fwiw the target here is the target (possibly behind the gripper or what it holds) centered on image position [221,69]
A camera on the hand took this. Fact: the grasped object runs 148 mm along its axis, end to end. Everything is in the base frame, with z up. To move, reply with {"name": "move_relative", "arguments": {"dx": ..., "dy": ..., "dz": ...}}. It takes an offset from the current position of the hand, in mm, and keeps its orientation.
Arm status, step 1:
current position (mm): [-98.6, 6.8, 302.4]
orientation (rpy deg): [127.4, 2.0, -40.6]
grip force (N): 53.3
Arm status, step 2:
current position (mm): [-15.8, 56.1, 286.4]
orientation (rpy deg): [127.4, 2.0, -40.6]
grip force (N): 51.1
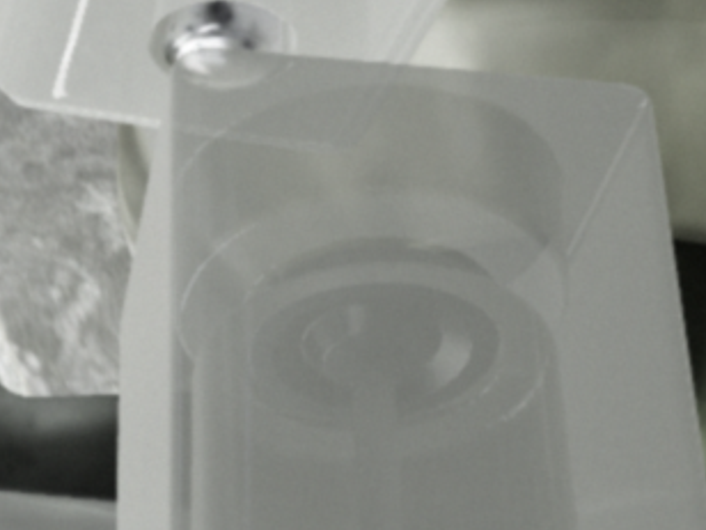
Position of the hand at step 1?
[-98.6, 6.8, 302.4]

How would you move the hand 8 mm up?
{"name": "move_relative", "arguments": {"dx": 0.0, "dy": 0.0, "dz": 8.0}}

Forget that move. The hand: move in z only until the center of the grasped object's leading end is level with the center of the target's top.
{"name": "move_relative", "arguments": {"dx": 0.0, "dy": 0.0, "dz": -18.2}}
